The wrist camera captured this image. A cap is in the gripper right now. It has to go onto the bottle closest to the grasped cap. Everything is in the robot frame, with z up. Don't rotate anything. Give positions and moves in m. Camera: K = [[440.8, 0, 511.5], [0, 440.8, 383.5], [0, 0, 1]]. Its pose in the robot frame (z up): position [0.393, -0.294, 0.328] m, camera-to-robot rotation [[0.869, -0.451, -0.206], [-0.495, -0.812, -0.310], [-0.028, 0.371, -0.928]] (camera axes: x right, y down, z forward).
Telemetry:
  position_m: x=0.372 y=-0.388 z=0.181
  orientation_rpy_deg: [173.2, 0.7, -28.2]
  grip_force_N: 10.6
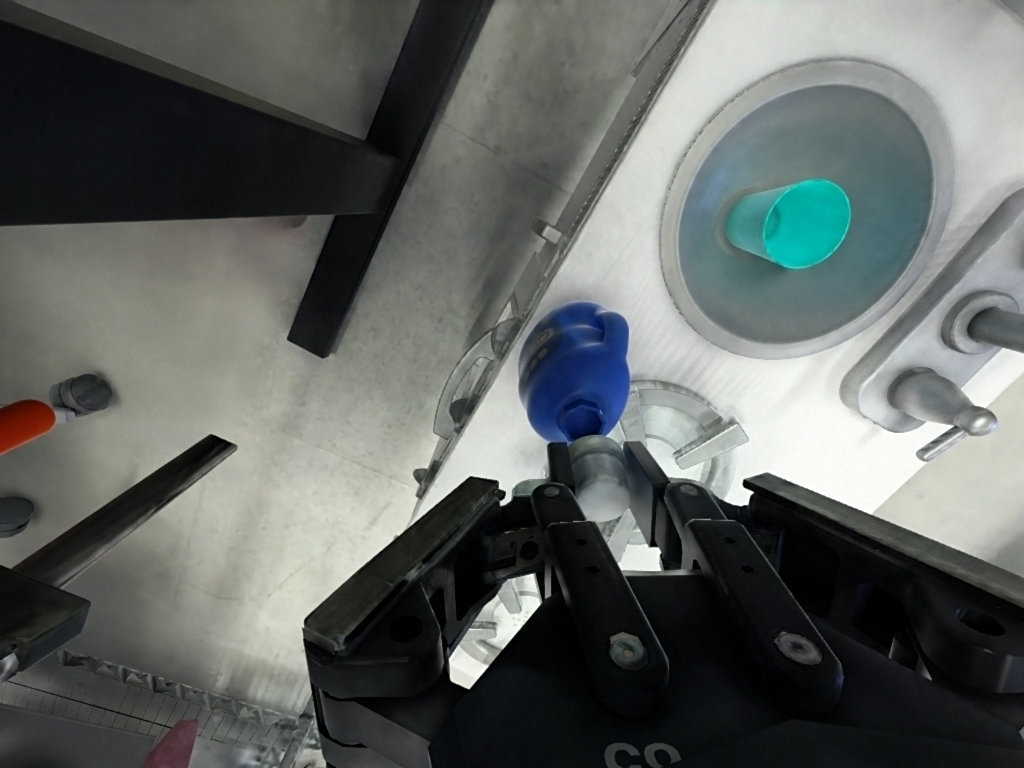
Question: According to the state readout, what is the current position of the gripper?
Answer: x=0.372 y=-0.388 z=0.181
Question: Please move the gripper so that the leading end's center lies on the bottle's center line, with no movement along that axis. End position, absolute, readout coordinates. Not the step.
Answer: x=0.373 y=-0.384 z=0.181
